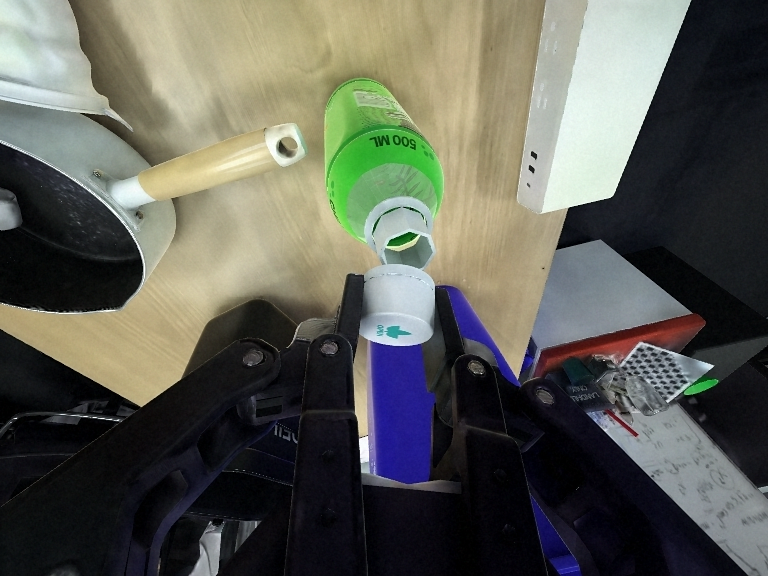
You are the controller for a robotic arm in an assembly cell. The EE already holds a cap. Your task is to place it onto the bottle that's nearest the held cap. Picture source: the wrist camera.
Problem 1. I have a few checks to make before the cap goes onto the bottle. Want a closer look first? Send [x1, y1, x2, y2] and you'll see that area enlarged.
[310, 150, 500, 340]
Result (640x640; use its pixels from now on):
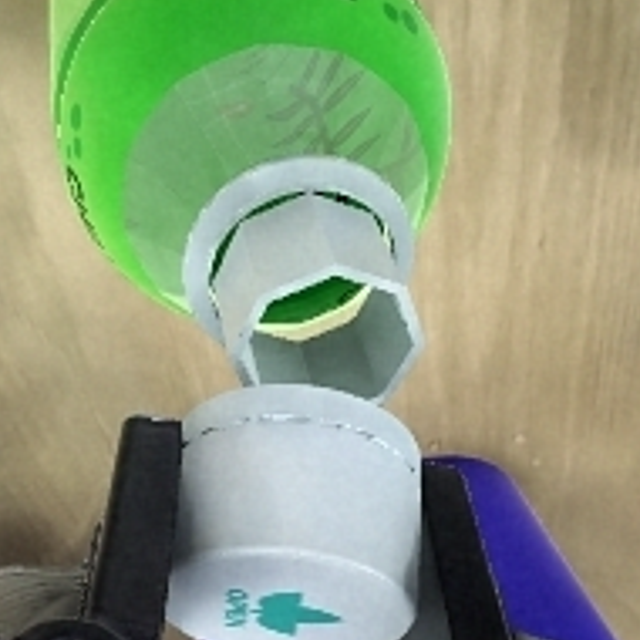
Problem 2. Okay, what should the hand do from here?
Tilt the cap's rear end 17° right and 12° toward the camera, pivoting on its leading end. Shift the cap 7.3 mm right and 6.3 mm toward the camera. Then push it straight on.
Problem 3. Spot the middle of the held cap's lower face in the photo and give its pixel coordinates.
(296, 455)
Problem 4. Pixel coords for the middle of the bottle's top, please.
(327, 351)
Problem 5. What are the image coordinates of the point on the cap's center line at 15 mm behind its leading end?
(286, 567)
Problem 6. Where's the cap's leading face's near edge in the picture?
(262, 383)
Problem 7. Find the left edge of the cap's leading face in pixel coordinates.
(179, 459)
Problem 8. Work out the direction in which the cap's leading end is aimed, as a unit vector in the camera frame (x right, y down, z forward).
[0.10, -0.85, 0.52]
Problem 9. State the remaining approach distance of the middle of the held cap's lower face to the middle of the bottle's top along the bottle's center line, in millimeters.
9.7 mm
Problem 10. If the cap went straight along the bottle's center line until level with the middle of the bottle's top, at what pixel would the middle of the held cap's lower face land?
(282, 404)
